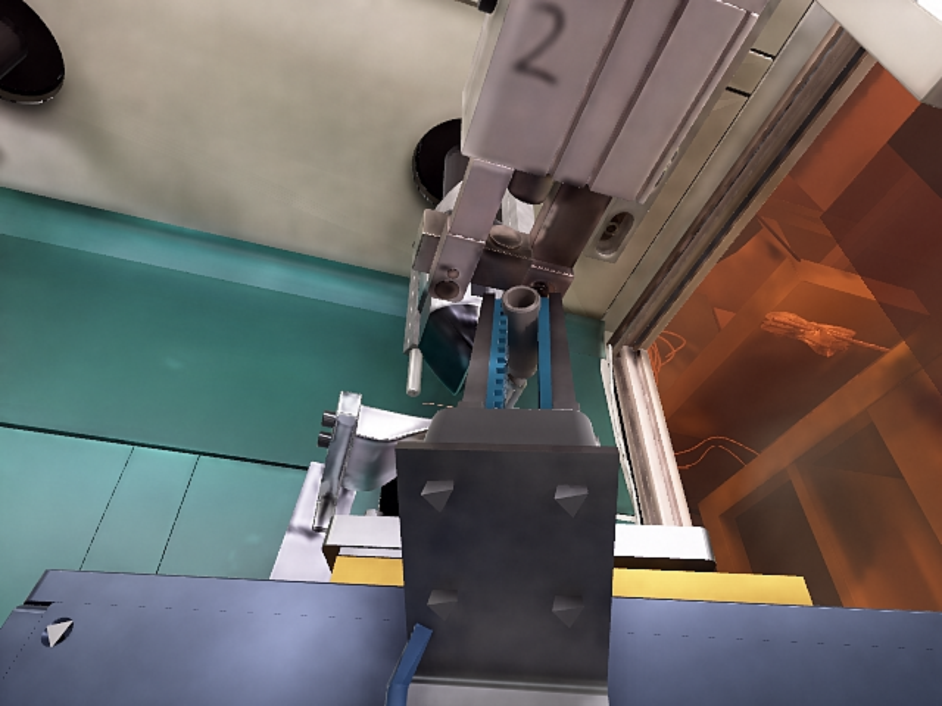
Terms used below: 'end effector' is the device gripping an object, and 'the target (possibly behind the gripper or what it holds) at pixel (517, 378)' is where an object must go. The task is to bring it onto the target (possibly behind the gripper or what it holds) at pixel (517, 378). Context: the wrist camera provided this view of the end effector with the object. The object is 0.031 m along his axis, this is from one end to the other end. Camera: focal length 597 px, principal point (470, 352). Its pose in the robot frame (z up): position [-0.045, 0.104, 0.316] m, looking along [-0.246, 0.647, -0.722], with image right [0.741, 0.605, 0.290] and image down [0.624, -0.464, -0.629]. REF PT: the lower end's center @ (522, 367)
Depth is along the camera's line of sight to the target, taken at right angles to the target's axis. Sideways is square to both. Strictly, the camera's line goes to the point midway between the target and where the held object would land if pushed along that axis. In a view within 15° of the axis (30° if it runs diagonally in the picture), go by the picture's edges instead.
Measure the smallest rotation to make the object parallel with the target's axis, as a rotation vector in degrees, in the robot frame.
[-13, 17, 0]
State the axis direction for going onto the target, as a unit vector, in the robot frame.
[0.00, 0.00, -1.00]
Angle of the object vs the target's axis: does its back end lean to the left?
yes
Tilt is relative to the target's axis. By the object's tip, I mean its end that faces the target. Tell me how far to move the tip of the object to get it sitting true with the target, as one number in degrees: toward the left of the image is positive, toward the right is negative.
20°
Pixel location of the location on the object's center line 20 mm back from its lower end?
(521, 324)
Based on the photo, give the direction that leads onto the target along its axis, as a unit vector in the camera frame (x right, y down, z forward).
[-0.29, 0.63, 0.72]
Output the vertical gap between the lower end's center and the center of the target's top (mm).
4.6
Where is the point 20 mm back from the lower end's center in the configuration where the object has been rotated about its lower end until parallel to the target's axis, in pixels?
(546, 326)
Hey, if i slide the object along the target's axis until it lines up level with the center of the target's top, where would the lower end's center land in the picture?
(517, 376)
